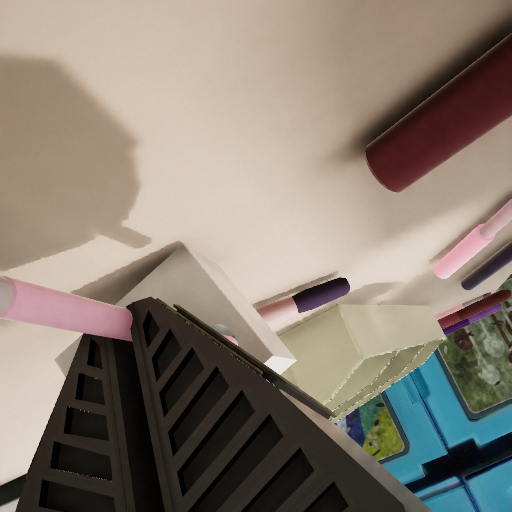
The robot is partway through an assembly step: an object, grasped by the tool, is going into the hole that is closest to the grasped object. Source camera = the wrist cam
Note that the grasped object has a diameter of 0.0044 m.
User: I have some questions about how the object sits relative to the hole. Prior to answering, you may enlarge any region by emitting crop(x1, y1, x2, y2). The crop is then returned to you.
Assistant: crop(180, 280, 320, 420)
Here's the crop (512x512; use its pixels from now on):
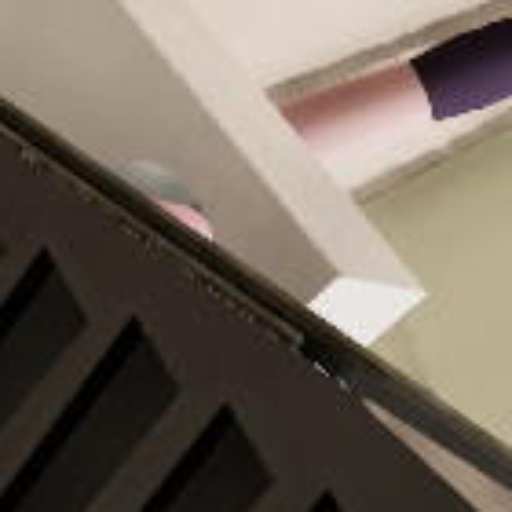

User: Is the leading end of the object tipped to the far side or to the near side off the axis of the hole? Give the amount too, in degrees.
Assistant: Can't tell exactly from this view: somewhere between 15 degrees to the near side and 22 degrees to the far side. I'd look again from closer, or from another side.

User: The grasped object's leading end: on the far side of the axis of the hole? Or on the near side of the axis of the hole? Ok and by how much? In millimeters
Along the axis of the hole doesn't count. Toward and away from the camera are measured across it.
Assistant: Near side, 4.8 mm

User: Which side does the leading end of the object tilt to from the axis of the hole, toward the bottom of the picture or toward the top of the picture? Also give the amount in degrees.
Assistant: Hard to tell from this view: somewhere between 11 degrees up and 26 degrees down. A closer look or another angle would help.

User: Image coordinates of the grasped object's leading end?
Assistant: [181, 246]

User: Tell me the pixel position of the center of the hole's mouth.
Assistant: [136, 232]

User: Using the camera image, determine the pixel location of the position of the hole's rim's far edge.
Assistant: [71, 219]

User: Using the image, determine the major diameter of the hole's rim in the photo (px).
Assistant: 141 px

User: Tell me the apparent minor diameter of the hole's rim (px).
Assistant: 131 px

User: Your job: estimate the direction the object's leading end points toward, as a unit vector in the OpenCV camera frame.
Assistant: [0.34, 0.24, 0.91]

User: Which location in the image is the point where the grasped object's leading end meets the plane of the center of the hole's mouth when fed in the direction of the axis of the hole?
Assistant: [210, 251]
